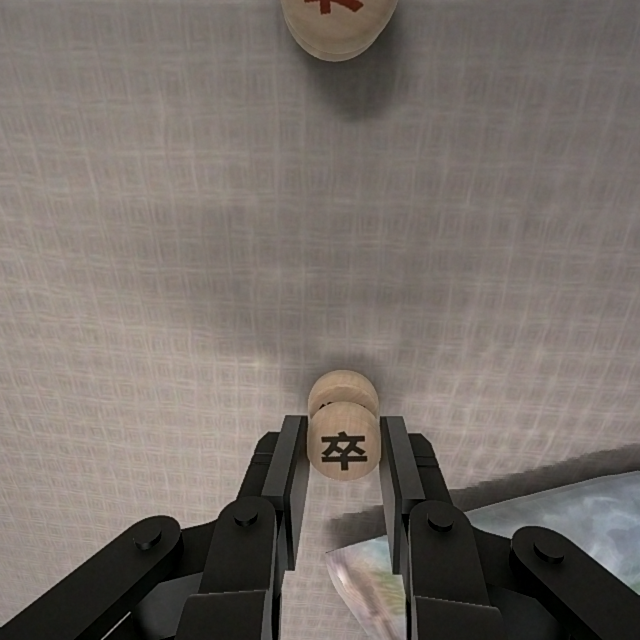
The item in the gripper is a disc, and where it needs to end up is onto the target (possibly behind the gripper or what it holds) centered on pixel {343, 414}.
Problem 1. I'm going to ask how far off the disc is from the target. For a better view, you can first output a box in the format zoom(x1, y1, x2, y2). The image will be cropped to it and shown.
zoom(270, 330, 410, 470)
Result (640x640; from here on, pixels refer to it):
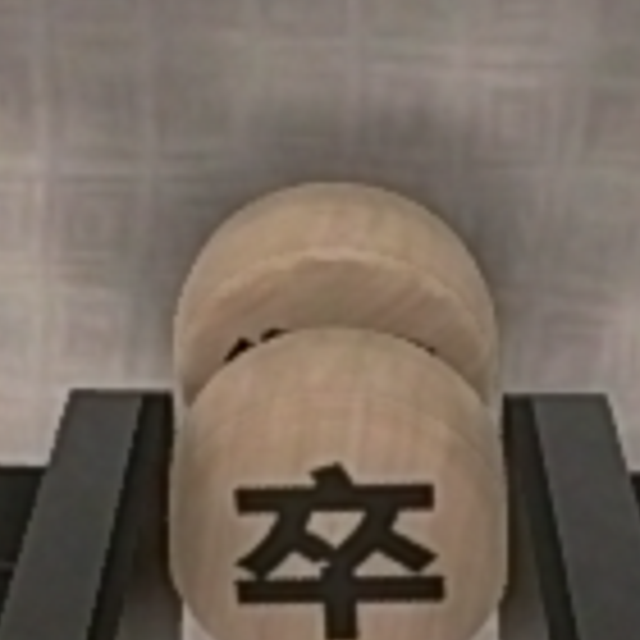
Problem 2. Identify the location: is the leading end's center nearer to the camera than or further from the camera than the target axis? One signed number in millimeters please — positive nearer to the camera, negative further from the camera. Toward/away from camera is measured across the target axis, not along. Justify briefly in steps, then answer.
Leading end at (338, 463), target at (333, 388)
Gap along the axis ≈ 4.4 mm
Pushed straight on, it lands at (339, 422)
Its miss has a component of 33.7 px further from the camera
Scale that way ≈ 10.65 px/mm
Offset = 33.7 / 10.65 = 3.2 mm
Answer: -3.2
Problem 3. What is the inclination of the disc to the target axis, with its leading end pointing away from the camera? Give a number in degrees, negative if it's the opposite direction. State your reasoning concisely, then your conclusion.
If it were straight, the disc would be seen about 42° from end-on
It's seen about 33° from end-on
Its rear end leans 42 - 33 = 9° nearer to the camera, so its leading end points further from the camera
Answer: 9
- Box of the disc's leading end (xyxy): [177, 318, 502, 600]
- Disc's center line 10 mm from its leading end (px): (337, 547)
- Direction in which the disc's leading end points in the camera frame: [0.07, -0.30, 0.95]
